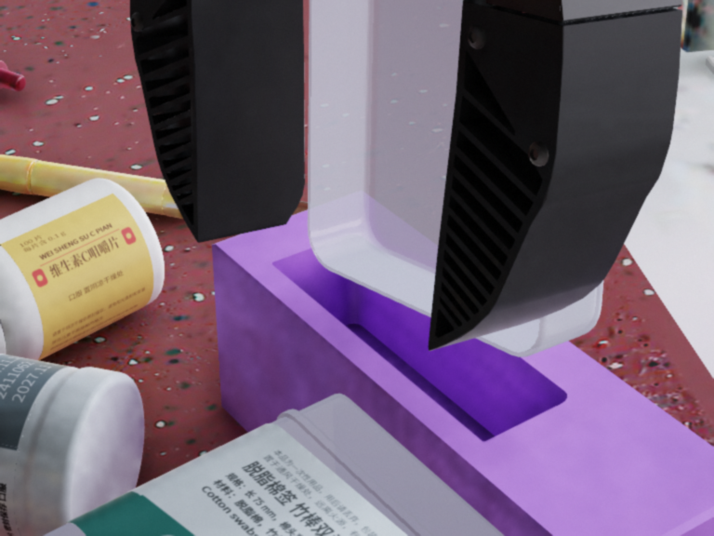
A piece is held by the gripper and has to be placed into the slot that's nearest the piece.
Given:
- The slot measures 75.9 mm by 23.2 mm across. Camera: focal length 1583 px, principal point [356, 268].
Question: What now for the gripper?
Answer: Tilt the piece's back end 12.7° nearer to the camera, pivoting on its lower end. Roll it 4.3° clockwise, as seen from its back end. Shift the piece 6.5 mm to the left and 7.2 mm further from the camera. Then slide it straight in.
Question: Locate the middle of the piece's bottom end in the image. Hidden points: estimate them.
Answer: [445, 301]
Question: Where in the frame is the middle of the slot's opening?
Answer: [413, 326]
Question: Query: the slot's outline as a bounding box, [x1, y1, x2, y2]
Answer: [270, 231, 574, 441]
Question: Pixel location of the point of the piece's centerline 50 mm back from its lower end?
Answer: [456, 60]
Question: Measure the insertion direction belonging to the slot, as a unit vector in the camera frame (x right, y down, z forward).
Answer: [0.00, 0.83, 0.56]
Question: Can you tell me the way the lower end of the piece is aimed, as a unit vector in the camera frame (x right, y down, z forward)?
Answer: [-0.02, 0.93, 0.36]
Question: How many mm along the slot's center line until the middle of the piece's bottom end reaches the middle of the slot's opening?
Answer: 11.9 mm
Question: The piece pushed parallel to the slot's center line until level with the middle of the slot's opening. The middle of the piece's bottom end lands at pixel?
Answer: [443, 348]
